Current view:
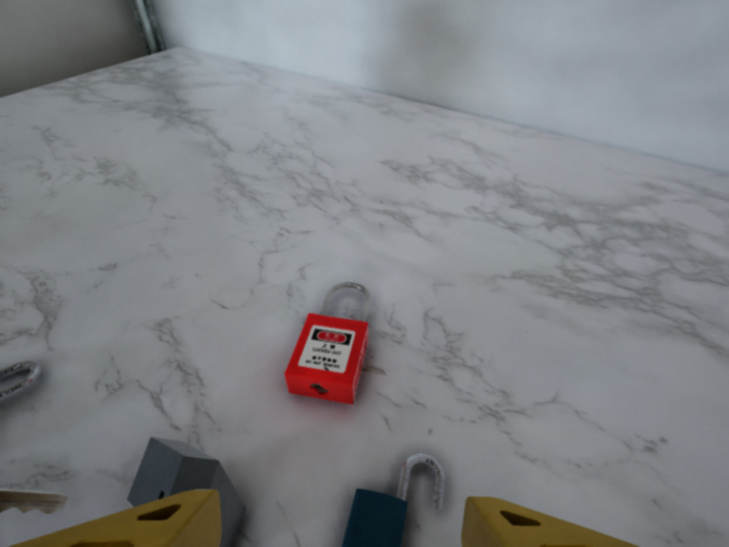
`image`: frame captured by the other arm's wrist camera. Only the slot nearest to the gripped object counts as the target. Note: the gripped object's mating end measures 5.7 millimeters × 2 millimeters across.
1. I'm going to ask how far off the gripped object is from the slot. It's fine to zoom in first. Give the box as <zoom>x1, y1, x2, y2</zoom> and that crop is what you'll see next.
<zoom>0, 267, 280, 547</zoom>
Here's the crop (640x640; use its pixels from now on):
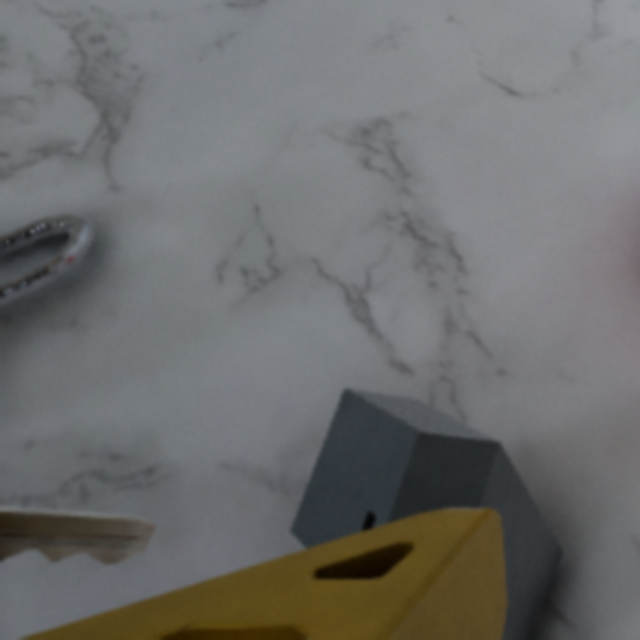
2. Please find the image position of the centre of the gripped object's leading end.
(149, 538)
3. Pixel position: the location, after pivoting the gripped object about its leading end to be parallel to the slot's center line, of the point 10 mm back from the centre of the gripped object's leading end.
(62, 534)
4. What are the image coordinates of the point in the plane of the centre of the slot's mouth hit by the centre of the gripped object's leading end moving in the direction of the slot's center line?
(371, 548)
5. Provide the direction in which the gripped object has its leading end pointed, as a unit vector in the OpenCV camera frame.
[0.67, 0.39, 0.63]
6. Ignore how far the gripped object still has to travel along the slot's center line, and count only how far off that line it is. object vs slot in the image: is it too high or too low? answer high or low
low
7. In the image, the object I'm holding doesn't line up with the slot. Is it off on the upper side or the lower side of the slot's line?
lower
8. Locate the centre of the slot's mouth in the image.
(363, 538)
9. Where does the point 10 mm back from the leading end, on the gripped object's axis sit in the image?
(62, 534)
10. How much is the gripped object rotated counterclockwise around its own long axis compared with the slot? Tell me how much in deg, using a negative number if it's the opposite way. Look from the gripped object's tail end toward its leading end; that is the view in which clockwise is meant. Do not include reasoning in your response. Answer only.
2
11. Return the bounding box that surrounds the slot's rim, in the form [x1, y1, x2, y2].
[350, 510, 376, 567]
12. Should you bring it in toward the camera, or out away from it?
Out away from it
